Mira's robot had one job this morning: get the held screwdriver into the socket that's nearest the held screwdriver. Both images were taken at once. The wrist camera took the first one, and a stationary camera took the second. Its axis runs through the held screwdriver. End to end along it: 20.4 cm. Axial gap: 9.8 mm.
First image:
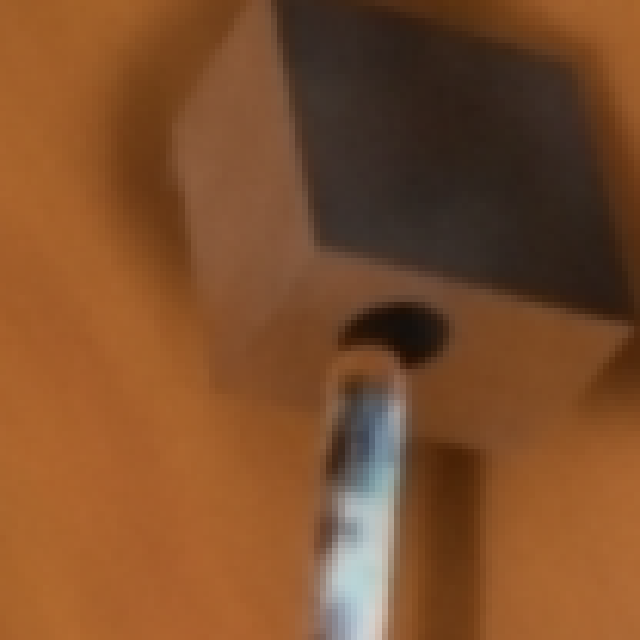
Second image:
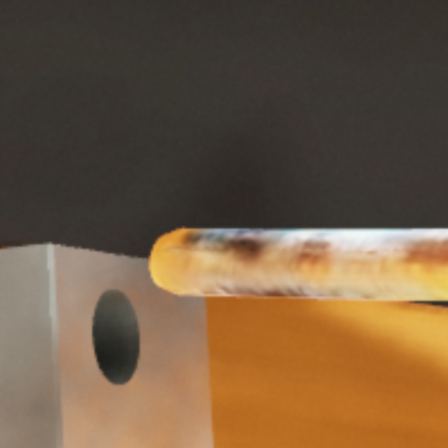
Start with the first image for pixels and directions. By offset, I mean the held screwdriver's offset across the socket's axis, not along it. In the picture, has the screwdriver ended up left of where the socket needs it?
Yes
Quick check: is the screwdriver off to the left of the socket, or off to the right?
It's off to the left.
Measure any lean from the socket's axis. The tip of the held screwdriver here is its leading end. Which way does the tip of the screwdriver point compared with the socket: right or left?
Right
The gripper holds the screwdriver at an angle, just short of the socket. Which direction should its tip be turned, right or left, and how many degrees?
Left, 10 degrees
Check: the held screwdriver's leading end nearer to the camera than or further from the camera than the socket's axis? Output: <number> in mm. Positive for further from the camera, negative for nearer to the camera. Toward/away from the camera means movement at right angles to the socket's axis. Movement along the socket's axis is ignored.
-9.6
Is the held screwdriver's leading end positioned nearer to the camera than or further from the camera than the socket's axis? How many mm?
9.6 mm nearer
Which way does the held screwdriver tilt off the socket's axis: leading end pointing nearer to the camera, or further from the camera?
nearer
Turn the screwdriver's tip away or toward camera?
away
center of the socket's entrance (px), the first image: (394, 337)
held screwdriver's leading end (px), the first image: (368, 361)
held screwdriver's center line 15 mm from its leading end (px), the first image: (362, 506)
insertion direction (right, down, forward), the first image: [-0.16, -0.85, 0.49]
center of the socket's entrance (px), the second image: (116, 336)
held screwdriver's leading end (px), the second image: (163, 261)
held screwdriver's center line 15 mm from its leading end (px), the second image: (291, 265)
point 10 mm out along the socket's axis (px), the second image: (203, 328)
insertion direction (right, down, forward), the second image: [-0.87, 0.07, 0.49]
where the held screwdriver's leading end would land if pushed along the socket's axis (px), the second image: (77, 270)
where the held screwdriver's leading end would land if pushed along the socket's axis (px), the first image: (352, 276)
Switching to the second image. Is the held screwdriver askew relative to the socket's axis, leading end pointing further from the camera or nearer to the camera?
further
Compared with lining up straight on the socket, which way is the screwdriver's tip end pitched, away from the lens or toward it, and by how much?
Away from the lens, 8°
